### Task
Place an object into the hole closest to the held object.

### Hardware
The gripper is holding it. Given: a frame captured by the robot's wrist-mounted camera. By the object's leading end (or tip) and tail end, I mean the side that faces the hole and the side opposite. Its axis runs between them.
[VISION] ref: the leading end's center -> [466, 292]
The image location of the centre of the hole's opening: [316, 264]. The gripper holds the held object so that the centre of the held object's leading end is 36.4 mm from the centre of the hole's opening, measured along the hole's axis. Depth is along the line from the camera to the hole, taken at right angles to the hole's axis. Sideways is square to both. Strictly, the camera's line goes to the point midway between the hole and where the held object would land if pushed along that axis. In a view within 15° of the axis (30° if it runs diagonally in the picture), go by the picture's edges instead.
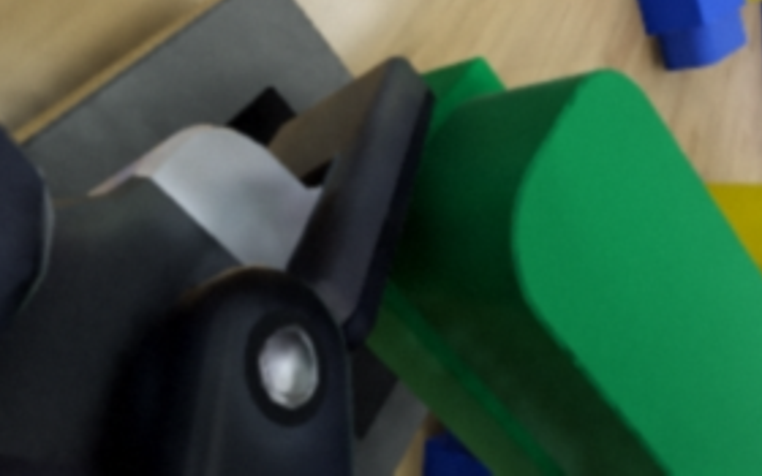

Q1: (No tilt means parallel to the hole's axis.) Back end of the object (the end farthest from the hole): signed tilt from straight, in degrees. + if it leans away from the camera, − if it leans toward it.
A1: -5°
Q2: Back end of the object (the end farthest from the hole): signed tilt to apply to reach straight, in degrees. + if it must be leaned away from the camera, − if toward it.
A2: 5°
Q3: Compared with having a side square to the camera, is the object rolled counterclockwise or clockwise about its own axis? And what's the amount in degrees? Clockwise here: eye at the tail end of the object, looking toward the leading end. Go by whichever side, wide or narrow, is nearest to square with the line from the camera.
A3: Clockwise, 31°
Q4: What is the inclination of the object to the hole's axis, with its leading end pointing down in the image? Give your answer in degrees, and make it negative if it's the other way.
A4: 1
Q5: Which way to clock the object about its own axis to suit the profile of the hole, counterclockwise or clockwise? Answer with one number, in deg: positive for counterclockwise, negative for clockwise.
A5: 0
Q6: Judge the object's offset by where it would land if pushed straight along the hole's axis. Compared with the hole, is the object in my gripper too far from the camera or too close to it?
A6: It's too far from the camera.
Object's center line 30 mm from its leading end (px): [628, 318]
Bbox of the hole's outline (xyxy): [123, 83, 448, 442]
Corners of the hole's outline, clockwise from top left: [123, 217], [271, 83], [448, 296], [361, 442]
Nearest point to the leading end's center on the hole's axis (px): [440, 290]
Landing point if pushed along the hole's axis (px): [340, 266]
